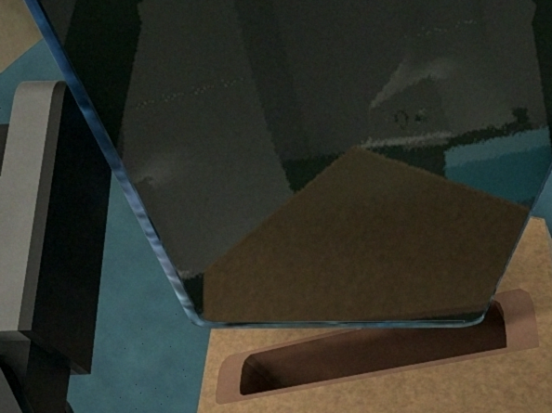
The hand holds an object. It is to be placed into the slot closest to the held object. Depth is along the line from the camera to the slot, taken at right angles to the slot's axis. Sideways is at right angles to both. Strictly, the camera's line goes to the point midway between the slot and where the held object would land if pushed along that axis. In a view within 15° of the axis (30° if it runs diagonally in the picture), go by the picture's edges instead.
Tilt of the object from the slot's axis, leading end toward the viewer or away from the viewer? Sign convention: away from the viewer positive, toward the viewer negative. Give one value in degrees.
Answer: 24
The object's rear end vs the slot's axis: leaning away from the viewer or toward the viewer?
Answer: Toward
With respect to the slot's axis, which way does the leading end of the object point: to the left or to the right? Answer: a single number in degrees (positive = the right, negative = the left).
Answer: -13
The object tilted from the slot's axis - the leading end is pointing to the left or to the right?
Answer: Left
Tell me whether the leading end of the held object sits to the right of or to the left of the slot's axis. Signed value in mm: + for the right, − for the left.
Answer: 0.1
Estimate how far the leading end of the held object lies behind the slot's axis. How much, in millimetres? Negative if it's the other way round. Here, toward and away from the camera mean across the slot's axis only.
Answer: 0.1
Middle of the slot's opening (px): (364, 348)
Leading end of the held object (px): (336, 314)
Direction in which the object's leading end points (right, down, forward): [-0.02, 0.45, 0.89]
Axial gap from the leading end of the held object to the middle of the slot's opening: 18.3 mm
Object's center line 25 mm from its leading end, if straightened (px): (290, 259)
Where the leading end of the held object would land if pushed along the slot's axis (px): (364, 348)
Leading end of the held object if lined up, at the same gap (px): (336, 314)
